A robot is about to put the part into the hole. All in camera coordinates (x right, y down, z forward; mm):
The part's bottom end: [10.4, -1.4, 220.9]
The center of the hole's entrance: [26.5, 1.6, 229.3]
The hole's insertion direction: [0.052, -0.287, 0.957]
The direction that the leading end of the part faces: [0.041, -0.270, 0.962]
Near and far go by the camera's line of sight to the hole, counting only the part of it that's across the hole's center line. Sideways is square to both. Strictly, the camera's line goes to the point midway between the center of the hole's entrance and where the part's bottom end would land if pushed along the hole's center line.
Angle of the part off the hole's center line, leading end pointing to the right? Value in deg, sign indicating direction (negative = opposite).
-1
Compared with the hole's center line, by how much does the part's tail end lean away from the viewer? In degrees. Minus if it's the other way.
-1
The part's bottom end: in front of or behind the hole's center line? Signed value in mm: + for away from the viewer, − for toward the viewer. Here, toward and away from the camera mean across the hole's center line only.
-7.1
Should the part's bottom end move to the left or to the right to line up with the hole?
right
